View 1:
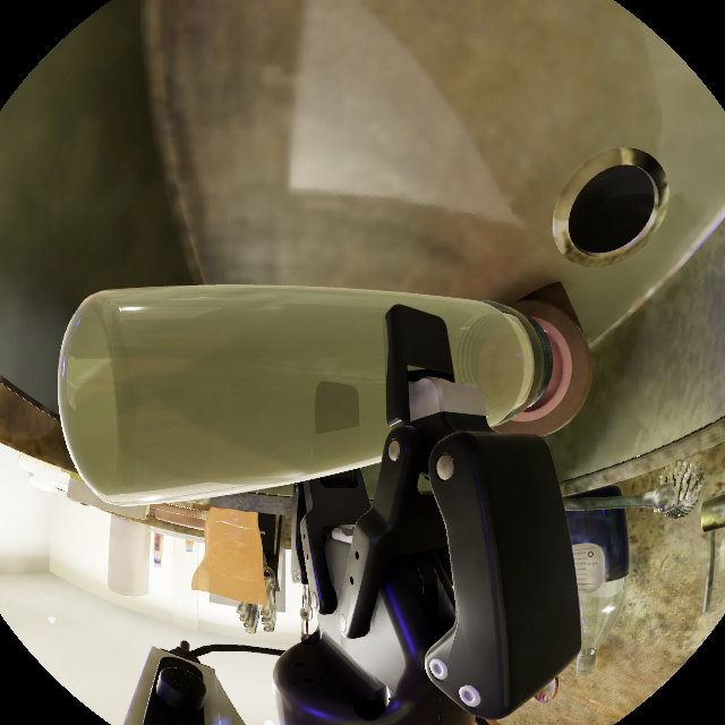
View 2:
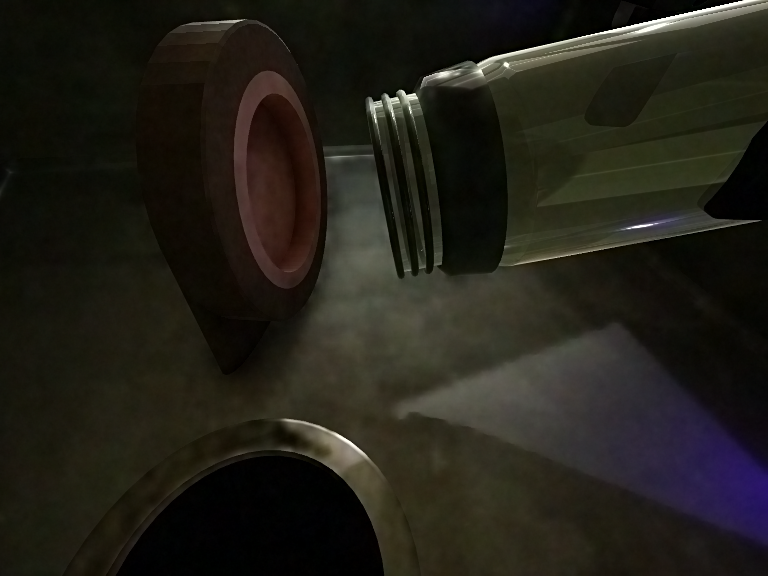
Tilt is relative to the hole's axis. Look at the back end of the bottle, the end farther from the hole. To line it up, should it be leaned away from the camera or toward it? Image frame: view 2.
Toward it
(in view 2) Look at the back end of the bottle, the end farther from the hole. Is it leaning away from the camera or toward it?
Away
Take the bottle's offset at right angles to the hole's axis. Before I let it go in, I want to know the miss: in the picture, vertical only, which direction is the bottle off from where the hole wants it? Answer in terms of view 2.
Down
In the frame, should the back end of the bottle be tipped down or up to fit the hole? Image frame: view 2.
down
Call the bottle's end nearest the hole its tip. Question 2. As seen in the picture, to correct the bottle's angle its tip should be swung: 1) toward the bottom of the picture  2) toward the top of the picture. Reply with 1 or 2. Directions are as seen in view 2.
2
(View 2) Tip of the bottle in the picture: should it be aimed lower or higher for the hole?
higher
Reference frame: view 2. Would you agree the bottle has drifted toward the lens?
Yes
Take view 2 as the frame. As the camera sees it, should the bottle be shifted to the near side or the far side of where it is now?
the far side
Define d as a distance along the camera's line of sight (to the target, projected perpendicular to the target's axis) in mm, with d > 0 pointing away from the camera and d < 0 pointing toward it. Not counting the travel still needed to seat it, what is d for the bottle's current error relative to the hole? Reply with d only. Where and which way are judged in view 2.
-5.7
